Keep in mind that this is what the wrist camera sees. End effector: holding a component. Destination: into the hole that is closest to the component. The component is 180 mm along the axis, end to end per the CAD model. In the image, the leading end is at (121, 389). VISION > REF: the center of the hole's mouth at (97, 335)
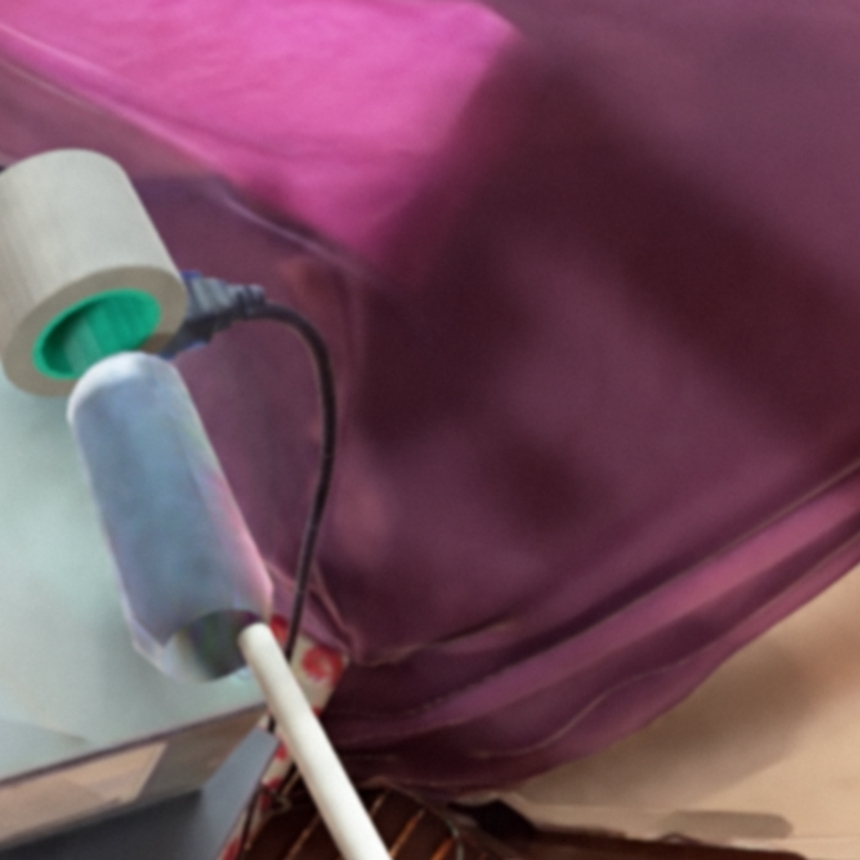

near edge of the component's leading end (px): (105, 352)
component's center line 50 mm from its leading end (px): (196, 577)
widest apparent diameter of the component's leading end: 100 px
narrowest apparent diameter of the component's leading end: 76 px
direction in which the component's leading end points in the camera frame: [-0.42, -0.75, 0.51]
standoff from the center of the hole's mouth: 14 mm
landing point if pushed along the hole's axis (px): (95, 334)
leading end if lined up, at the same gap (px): (122, 390)

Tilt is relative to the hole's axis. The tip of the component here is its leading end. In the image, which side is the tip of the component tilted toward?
Right

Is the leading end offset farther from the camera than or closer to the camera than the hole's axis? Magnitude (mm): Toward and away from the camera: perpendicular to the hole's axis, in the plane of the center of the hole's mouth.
0 mm

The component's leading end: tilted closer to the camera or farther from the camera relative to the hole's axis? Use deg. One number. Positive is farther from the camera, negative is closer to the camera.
22.3
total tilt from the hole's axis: 22.4°
